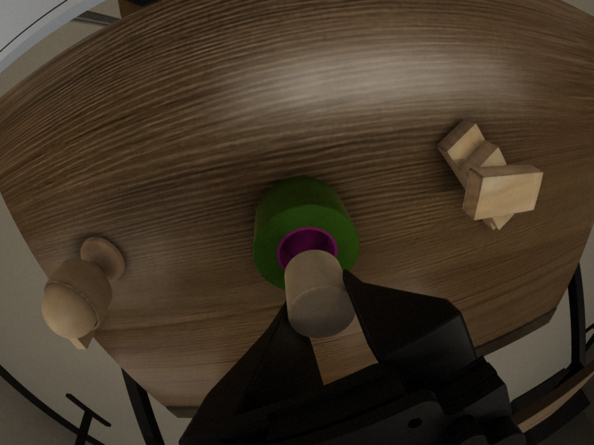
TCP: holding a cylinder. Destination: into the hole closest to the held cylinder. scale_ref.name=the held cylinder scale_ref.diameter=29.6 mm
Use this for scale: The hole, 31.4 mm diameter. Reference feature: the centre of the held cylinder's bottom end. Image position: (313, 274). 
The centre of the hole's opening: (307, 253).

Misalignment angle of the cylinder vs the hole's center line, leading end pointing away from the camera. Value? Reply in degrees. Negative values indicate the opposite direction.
+6

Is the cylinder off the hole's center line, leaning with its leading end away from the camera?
yes

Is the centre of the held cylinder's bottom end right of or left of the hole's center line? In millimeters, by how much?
right, 0.6 mm

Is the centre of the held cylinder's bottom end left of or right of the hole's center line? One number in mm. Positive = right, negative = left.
+0.6
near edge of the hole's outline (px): (302, 230)
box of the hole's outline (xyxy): [279, 229, 334, 275]
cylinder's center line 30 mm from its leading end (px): (322, 314)
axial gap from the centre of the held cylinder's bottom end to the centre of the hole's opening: 17.4 mm
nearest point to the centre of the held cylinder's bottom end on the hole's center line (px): (311, 274)
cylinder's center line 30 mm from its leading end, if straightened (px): (322, 319)
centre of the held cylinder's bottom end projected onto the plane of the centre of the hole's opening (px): (308, 254)
